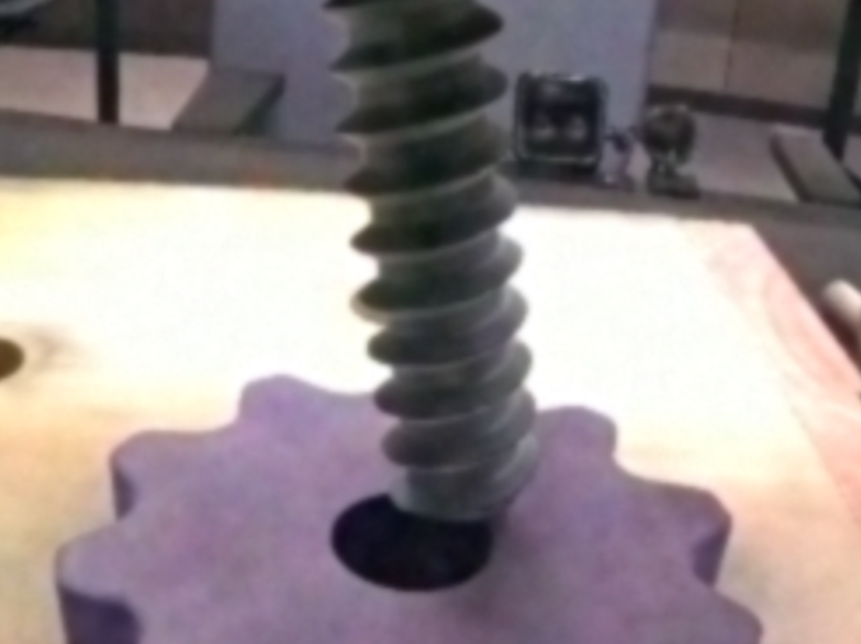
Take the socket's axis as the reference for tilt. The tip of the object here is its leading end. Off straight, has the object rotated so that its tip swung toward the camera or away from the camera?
Toward the camera

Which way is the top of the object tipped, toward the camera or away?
away

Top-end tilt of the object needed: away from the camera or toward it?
The top end needs tilting 3° toward the camera.

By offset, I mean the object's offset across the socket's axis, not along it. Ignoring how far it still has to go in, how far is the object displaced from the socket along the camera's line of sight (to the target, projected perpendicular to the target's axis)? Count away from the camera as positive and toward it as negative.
+3.6 mm

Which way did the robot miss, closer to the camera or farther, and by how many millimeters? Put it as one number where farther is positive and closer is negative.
+3.6 mm

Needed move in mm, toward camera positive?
3.6 mm

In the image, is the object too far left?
No

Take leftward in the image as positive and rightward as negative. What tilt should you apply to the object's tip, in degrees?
11°

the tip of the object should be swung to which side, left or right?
left
